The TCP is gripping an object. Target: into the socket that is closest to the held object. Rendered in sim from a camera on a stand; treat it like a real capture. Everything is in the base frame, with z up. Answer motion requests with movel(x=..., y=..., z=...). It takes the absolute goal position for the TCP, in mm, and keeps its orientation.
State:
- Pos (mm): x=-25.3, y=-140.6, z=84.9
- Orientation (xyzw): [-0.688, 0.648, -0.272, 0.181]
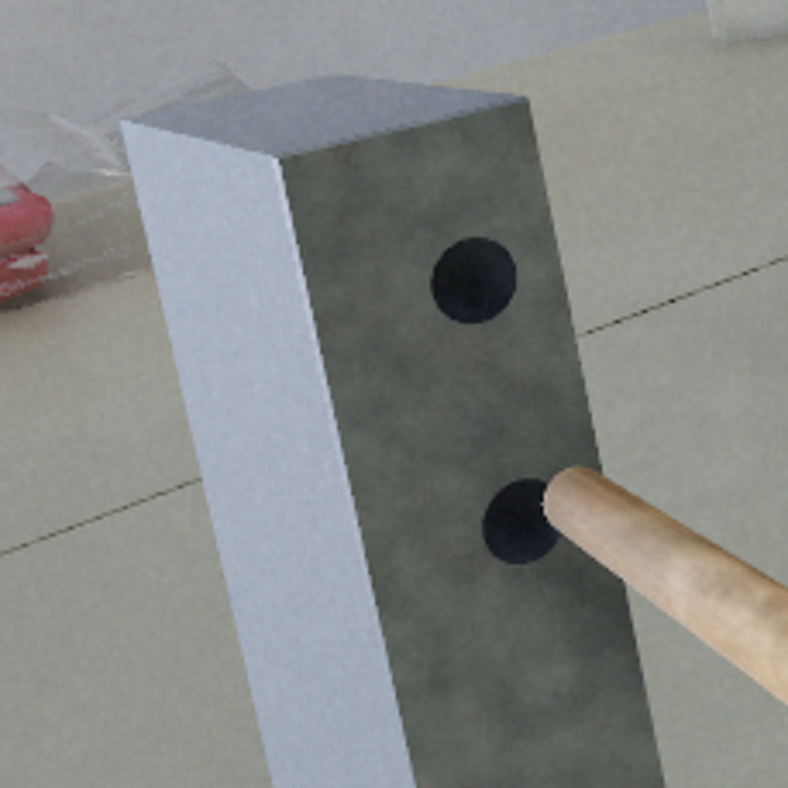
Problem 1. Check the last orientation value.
[-0.688, 0.648, -0.272, 0.181]
